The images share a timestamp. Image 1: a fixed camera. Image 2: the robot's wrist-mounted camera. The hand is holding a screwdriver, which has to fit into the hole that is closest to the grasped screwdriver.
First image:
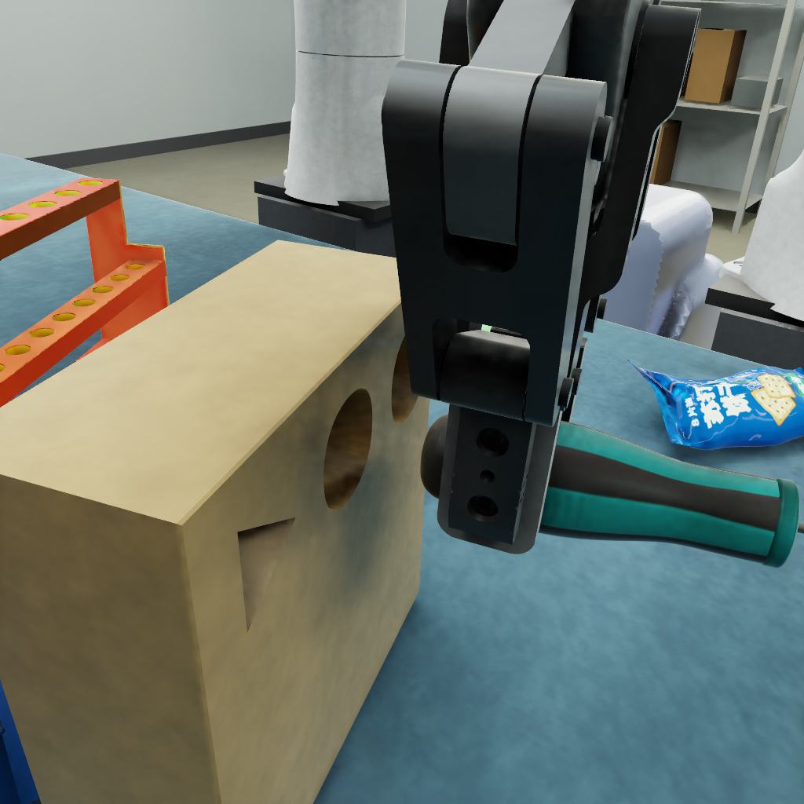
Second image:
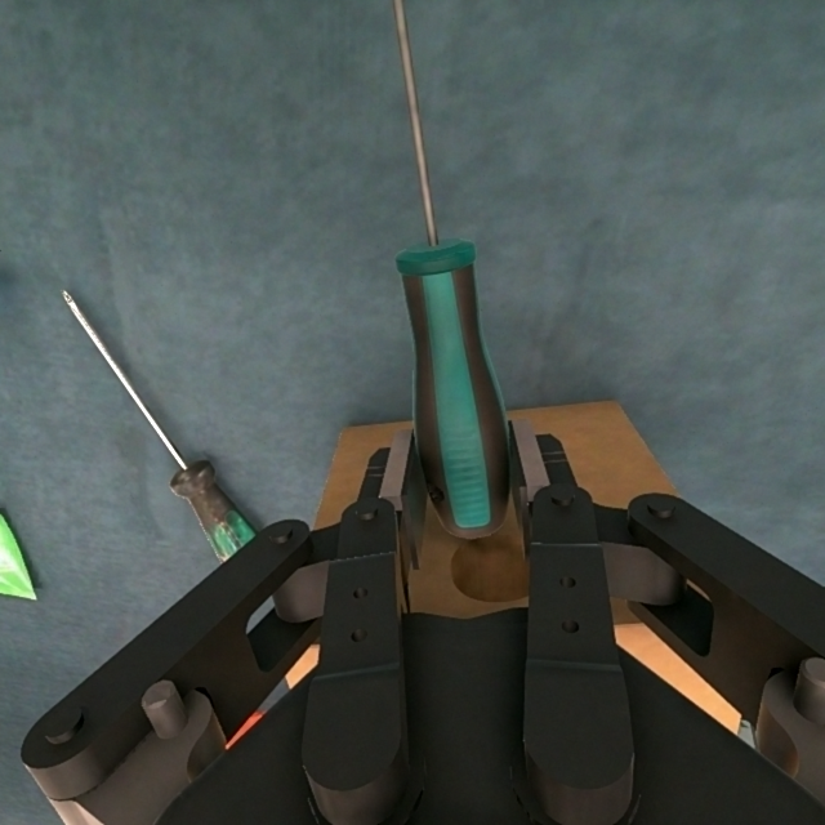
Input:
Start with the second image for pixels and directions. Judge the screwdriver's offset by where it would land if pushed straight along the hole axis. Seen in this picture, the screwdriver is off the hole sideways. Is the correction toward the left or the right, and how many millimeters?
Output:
Toward the right, 6 mm
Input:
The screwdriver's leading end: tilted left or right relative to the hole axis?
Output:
Right
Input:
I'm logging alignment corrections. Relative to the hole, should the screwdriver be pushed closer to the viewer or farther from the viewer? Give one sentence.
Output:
It should be pushed farther from the viewer.
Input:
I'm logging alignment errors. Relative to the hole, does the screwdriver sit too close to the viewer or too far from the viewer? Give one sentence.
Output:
It sits too close to the viewer.
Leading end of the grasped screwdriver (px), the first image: (426, 451)
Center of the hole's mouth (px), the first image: (349, 449)
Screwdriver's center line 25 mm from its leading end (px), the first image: (529, 472)
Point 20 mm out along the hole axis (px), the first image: (427, 467)
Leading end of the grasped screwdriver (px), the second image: (474, 523)
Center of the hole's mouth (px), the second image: (497, 566)
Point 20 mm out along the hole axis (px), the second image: (492, 514)
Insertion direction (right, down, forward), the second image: [0.13, 0.88, 0.45]
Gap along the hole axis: 18 mm
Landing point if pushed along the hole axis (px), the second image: (479, 568)
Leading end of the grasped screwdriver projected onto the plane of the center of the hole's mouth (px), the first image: (358, 435)
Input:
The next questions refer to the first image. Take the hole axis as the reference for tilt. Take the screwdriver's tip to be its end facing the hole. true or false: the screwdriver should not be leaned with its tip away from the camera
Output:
false
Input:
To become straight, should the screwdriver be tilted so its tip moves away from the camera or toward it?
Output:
It should be tilted so its tip moves away from the camera.
